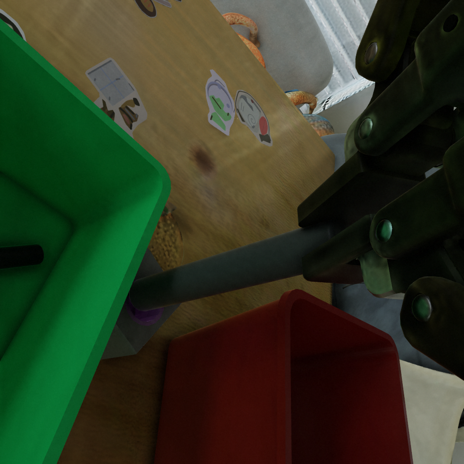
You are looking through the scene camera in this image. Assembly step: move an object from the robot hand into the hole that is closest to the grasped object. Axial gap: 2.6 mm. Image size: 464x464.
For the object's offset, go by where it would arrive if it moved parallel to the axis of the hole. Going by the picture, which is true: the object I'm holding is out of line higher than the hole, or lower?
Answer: higher
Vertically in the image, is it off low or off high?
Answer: High
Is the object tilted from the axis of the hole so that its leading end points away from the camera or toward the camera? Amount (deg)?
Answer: toward, 1 degree
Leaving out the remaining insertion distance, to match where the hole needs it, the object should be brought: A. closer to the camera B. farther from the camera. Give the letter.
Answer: B
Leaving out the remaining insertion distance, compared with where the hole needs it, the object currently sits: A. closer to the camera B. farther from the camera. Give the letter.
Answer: A
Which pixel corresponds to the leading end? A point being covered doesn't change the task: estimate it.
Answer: (141, 295)
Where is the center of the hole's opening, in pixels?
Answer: (145, 301)
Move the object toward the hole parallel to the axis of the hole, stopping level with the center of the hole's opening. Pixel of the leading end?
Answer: (137, 296)
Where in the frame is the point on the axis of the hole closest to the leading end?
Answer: (148, 300)
